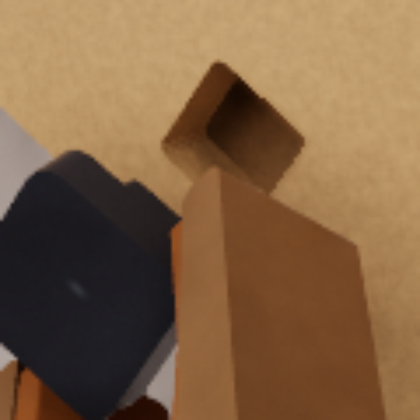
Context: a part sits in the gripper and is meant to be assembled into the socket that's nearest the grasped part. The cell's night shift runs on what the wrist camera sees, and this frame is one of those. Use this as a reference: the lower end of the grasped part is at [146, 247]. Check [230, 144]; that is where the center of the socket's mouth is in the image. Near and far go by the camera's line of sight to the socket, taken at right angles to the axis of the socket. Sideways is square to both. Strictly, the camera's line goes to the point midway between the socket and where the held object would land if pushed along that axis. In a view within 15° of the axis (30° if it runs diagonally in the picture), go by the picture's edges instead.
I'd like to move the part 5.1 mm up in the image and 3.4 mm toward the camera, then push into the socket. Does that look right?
Not yet. Tilt the part's tail end 4.3° up in the image and 3.6° away from the camera, pivoting on its leading end. Then make that move, and guide it straight in.
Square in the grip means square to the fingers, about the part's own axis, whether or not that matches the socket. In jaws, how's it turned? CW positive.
-11.1°
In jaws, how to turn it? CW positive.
+11.1°
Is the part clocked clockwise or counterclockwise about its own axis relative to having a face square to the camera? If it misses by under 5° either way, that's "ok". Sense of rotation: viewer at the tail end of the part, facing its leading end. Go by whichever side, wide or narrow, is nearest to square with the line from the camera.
counterclockwise
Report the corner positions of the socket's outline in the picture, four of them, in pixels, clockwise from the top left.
[217, 55], [307, 140], [244, 232], [157, 148]
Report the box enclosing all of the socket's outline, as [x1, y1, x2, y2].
[157, 55, 307, 232]
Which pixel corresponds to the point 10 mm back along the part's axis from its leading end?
[79, 289]
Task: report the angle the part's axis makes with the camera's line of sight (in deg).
35.7°
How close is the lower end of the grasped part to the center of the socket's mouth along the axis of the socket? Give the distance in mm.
11.5 mm
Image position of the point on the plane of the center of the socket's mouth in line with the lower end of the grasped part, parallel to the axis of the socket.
[224, 212]
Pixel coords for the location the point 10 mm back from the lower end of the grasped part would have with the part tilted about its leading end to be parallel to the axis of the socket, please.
[69, 283]
